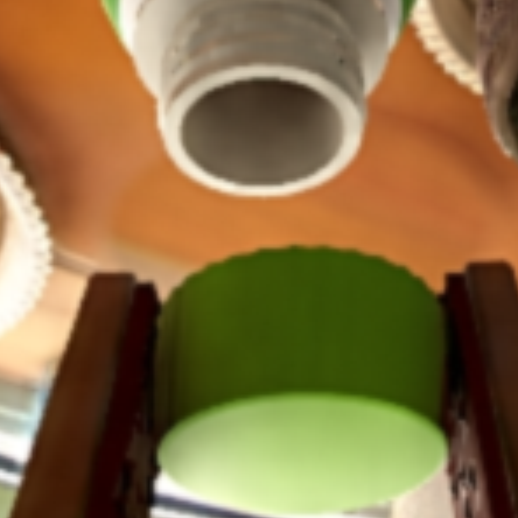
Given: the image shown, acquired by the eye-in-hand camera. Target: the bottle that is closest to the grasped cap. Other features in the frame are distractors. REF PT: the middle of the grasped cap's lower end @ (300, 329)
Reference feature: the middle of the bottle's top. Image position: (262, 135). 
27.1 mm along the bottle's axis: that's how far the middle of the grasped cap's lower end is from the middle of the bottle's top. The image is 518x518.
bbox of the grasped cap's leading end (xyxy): [156, 245, 442, 396]
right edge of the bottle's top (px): (362, 132)
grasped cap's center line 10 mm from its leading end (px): (301, 409)
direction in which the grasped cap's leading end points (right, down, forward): [0.02, -0.74, 0.67]
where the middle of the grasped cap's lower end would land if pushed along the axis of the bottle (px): (293, 142)
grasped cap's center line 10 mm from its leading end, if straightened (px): (302, 410)
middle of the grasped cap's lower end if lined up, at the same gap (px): (264, 322)

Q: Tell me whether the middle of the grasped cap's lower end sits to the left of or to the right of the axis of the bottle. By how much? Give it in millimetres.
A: 3.9 mm right

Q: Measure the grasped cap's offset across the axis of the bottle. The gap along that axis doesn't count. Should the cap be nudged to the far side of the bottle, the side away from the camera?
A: No

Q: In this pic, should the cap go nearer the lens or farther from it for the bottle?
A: Nearer
